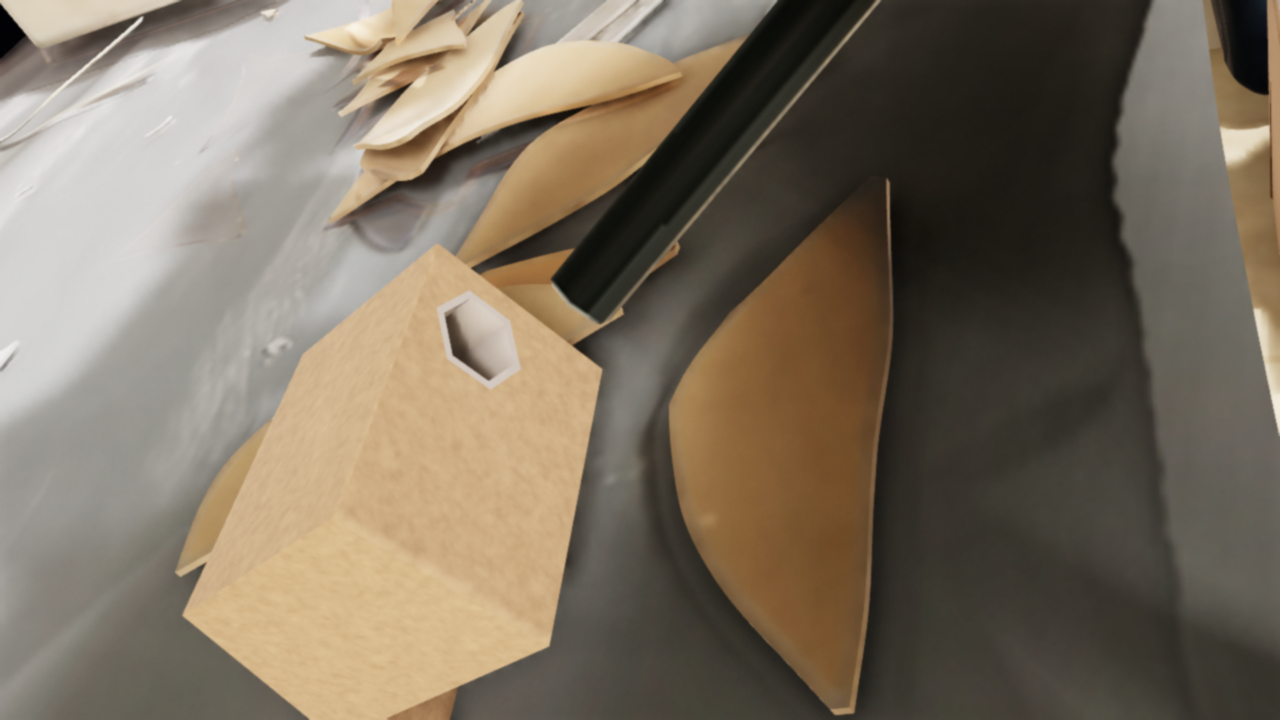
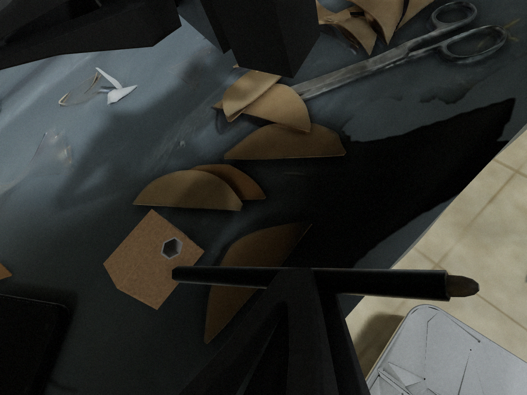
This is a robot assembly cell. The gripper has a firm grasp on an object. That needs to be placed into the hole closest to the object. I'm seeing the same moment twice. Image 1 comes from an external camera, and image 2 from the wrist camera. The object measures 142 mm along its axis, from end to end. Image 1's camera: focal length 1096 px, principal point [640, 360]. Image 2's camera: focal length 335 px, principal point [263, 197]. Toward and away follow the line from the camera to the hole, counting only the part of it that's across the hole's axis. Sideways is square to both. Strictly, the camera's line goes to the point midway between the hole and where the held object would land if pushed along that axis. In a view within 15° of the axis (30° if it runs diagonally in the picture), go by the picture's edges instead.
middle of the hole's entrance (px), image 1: [479, 338]
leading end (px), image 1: [577, 303]
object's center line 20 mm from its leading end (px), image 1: [687, 171]
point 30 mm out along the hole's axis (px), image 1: [638, 224]
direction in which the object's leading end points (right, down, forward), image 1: [-0.63, 0.73, 0.26]
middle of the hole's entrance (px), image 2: [171, 248]
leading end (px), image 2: [177, 273]
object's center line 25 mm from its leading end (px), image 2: [206, 275]
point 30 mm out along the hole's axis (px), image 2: [193, 269]
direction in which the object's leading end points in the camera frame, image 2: [-0.75, 0.12, 0.65]
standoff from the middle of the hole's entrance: 21.3 mm
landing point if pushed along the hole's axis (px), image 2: [163, 258]
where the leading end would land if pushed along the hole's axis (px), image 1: [465, 381]
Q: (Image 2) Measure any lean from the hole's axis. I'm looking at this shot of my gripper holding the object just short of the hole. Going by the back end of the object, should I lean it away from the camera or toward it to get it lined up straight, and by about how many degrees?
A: Away from the camera, 8°
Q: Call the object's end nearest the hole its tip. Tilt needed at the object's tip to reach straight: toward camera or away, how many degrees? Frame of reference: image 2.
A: Toward, 8°
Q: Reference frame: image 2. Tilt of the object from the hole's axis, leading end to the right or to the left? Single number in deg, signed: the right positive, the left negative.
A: -23
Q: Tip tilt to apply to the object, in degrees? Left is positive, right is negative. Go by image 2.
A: -23°
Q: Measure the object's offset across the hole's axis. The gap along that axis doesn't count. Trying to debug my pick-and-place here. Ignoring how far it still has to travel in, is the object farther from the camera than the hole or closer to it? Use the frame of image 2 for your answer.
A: Farther
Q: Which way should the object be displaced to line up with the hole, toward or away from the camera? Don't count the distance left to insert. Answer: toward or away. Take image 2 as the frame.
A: toward
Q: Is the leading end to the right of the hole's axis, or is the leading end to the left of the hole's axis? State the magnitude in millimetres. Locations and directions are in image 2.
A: left, 7.7 mm
